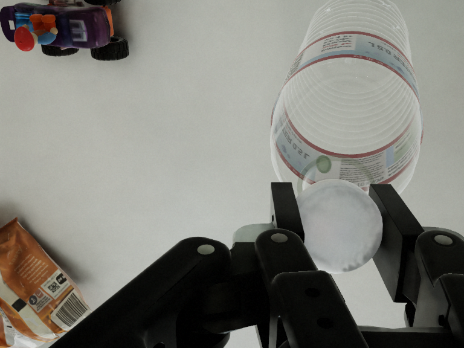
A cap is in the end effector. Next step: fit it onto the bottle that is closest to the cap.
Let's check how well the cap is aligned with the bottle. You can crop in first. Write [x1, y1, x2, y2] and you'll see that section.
[230, 140, 390, 300]
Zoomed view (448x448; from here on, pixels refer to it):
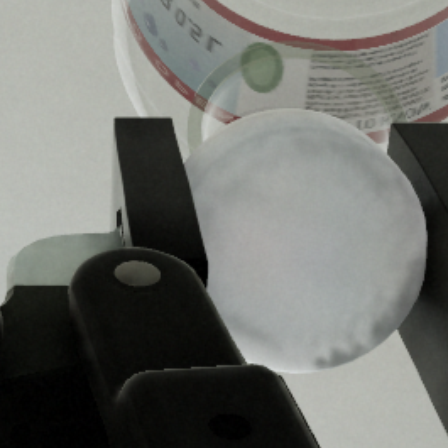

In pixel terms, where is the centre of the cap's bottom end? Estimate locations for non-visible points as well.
[284, 228]

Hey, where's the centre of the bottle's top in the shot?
[287, 185]

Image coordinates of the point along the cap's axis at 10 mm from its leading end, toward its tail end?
[301, 252]

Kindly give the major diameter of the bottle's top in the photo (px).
190 px

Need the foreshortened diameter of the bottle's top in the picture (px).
152 px

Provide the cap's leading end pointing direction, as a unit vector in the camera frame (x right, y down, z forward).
[0.02, -0.17, 0.98]

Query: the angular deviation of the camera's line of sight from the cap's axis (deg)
18°

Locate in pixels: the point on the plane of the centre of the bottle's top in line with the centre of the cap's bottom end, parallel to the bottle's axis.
[291, 188]

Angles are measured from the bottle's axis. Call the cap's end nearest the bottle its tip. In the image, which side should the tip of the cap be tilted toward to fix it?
Right

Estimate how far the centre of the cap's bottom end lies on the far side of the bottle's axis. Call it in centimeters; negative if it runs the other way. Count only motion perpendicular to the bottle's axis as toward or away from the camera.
0.0

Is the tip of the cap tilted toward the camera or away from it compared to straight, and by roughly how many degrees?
Away from the camera, 23°

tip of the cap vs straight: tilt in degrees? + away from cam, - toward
+23°

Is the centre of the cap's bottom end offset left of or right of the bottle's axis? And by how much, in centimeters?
right, 0.1 cm
